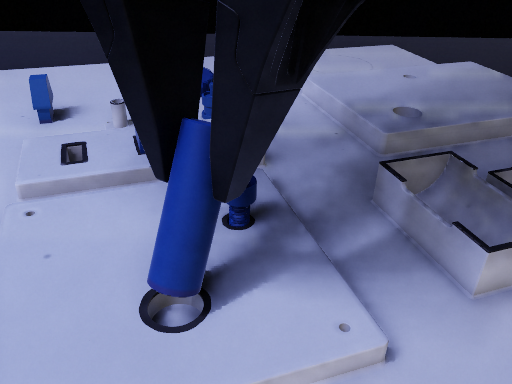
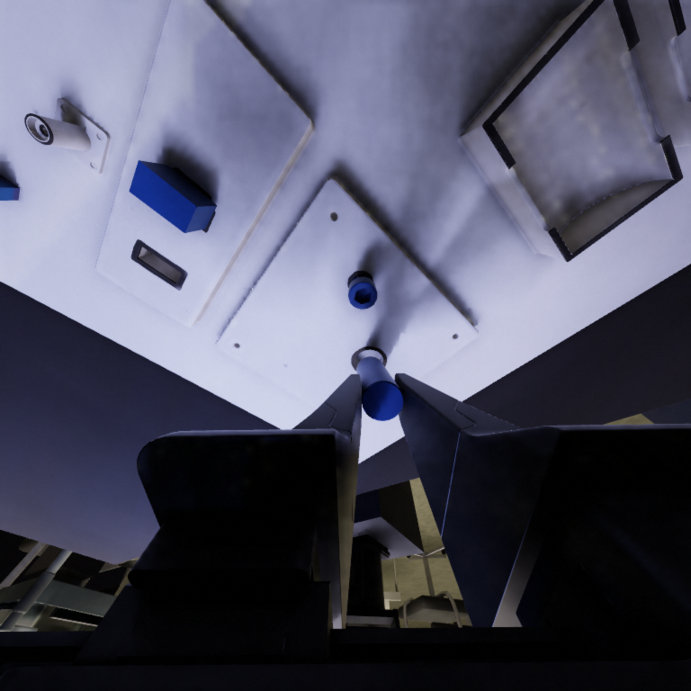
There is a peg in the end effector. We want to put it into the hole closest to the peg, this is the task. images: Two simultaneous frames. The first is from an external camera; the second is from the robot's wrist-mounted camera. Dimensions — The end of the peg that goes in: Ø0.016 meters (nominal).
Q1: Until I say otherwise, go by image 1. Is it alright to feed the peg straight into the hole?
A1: Not yet. Tilt the peg's rear end 16 degrees left and 19 degrees to the near side, pivoting on its leading end. Then push it straight in.

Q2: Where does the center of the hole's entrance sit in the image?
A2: (175, 305)

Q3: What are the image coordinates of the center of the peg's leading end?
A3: (173, 286)

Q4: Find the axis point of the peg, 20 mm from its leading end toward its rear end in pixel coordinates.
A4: (188, 222)

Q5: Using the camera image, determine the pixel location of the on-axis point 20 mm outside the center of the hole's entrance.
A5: (171, 254)

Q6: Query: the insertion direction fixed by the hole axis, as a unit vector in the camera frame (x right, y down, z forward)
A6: [-0.03, 0.85, 0.52]

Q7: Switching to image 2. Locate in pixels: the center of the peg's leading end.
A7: (370, 369)

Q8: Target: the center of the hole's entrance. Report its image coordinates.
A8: (369, 361)

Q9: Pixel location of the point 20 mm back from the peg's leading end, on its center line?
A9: (373, 379)

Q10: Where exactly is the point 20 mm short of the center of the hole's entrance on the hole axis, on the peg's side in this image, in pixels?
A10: (371, 383)

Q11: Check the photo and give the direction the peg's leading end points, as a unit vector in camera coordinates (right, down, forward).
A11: [0.01, -0.14, 0.99]

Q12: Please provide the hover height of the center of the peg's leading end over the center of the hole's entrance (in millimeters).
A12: 8.0

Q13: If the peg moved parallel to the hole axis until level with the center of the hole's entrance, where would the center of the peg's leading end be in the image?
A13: (369, 361)

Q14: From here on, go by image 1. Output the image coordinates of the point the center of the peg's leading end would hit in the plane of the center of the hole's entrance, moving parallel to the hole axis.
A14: (175, 305)
